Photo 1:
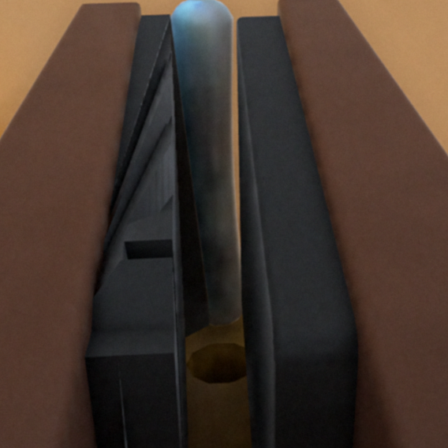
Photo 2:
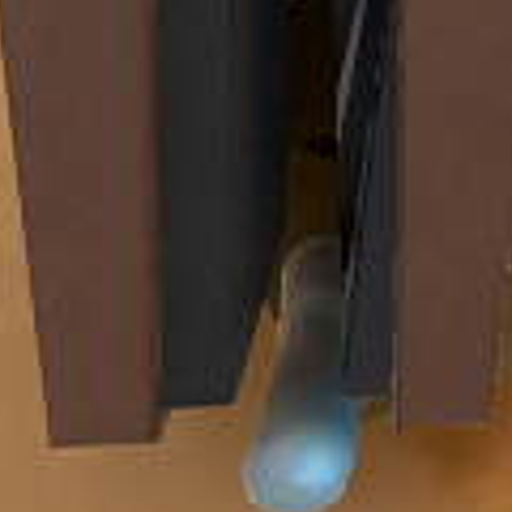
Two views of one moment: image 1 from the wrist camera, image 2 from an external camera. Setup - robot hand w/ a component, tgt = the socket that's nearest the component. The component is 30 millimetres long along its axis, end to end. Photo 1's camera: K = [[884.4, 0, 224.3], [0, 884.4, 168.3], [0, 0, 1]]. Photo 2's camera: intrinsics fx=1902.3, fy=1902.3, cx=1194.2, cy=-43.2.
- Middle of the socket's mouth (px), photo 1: [221, 362]
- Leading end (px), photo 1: [220, 317]
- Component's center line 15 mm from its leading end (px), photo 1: [211, 176]
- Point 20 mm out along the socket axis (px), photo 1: [213, 152]
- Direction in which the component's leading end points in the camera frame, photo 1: [0.05, 0.86, 0.50]
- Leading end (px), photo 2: [326, 265]
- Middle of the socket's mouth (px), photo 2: [330, 180]
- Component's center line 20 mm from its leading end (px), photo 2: [307, 396]
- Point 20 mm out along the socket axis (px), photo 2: [302, 323]
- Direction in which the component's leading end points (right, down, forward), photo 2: [-0.37, -0.19, 0.91]
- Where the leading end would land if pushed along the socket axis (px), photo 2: [328, 257]
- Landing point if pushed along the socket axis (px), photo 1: [221, 327]
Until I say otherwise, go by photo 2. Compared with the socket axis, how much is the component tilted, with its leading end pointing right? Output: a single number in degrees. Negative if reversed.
0
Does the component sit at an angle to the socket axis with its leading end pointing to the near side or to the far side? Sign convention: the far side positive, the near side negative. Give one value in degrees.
4
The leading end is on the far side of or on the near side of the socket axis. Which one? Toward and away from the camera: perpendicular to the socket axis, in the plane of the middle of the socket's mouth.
Far side
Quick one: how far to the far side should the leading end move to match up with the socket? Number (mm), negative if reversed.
-5
